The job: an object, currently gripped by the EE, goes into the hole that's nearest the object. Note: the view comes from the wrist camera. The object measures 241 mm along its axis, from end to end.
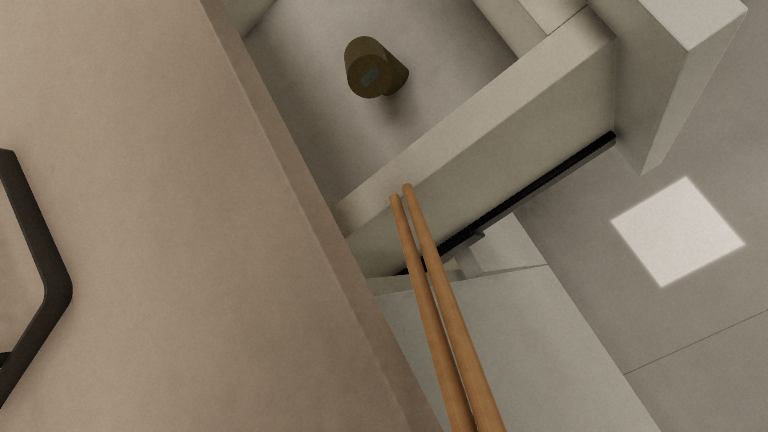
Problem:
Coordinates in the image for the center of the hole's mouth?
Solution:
[369, 77]
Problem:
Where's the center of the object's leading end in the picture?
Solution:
[400, 191]
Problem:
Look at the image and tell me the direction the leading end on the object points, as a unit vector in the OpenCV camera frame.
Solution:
[-0.15, -0.61, 0.78]
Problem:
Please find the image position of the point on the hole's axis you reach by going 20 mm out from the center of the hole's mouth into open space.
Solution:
[372, 88]
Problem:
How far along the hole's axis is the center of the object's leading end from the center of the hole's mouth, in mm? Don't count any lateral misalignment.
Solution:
134.3 mm
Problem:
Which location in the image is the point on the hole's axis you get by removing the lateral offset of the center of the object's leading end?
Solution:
[399, 187]
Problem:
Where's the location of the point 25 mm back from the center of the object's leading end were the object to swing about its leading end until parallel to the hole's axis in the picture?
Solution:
[409, 227]
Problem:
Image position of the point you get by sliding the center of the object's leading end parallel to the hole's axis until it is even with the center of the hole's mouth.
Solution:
[370, 80]
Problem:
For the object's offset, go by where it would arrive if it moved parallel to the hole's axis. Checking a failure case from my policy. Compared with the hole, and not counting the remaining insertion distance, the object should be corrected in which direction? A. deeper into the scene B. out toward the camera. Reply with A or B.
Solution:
B
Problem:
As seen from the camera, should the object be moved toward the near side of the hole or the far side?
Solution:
near
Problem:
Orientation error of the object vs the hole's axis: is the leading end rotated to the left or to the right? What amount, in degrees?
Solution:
2° left
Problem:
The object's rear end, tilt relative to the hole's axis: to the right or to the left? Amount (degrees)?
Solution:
2° right
